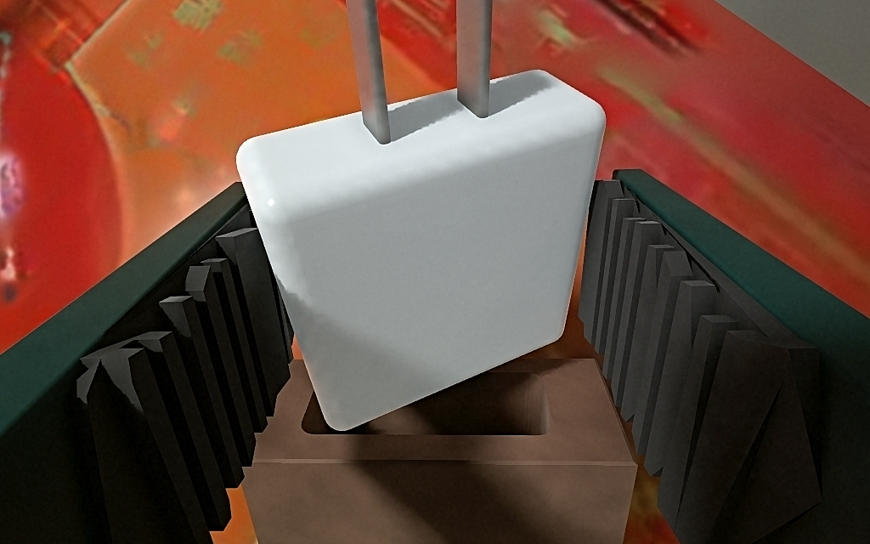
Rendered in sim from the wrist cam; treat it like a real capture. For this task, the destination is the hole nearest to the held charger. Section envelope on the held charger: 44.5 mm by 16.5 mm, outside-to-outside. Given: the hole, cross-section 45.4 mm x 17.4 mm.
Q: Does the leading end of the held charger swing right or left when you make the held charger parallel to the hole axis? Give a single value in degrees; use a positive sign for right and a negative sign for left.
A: -1
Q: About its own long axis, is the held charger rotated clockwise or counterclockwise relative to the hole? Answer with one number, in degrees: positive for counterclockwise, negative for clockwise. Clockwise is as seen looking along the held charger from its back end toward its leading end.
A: 27
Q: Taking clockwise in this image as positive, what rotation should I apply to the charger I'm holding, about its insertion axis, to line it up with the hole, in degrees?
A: +27°
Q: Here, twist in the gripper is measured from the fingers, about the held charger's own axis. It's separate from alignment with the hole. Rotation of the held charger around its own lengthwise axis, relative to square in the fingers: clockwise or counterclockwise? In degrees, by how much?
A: counterclockwise, 25°
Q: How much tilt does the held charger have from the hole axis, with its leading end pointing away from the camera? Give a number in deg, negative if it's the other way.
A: 16
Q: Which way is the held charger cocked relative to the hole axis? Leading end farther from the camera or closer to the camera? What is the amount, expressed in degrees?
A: farther, 16°
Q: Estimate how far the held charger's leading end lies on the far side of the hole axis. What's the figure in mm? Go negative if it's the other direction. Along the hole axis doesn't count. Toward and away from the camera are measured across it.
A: 0
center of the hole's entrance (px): (427, 401)
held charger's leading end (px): (438, 355)
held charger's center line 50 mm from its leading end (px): (424, 83)
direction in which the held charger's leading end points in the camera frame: [0.04, 0.73, 0.68]
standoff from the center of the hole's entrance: 11 mm
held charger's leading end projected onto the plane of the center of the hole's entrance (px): (440, 401)
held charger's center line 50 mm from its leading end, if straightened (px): (426, 54)
